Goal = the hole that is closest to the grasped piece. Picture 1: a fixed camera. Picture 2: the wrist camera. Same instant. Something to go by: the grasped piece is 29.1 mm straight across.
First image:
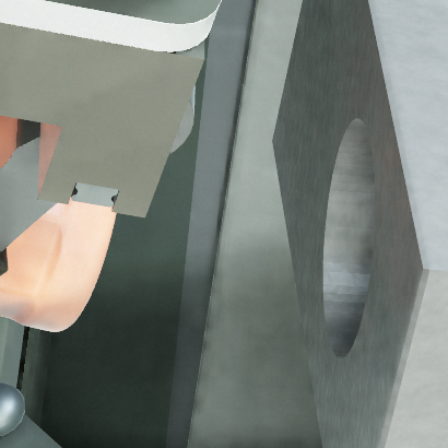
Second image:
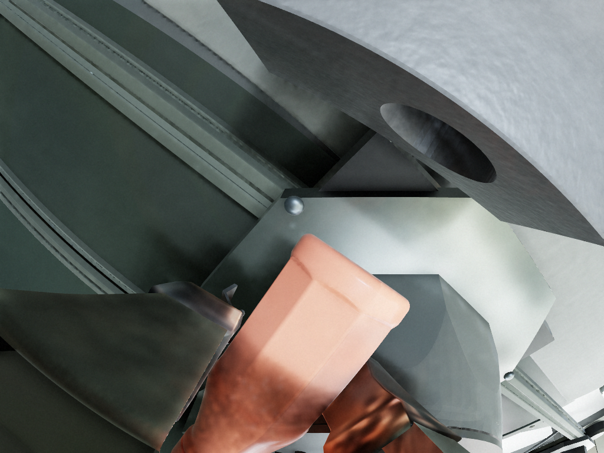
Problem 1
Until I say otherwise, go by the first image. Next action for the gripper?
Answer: Tilt the grasped piece's rear end 9 deg toward the bottom of the picture and 5 deg away from the viewer, pivoting on its leading end. Then slide it straight in.
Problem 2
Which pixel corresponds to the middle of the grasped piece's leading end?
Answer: (91, 219)
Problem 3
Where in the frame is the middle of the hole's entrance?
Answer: (348, 238)
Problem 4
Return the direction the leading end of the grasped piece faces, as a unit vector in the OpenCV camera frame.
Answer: [0.93, 0.21, 0.31]
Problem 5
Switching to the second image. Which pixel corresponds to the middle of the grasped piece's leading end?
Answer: (359, 266)
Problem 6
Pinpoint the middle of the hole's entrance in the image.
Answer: (437, 144)
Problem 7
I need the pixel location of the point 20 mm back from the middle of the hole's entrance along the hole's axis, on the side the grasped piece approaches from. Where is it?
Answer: (390, 220)
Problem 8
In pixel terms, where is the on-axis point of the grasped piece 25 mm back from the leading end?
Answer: (296, 353)
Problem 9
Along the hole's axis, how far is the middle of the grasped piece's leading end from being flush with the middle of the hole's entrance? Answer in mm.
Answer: 32.2 mm
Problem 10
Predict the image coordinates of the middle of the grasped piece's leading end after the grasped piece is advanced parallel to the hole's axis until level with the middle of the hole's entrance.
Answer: (437, 144)
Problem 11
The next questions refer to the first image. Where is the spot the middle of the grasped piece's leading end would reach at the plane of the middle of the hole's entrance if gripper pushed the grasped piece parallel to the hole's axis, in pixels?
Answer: (348, 237)
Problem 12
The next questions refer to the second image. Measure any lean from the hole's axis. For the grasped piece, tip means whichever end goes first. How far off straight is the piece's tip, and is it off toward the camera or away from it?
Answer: 10°, away from the camera
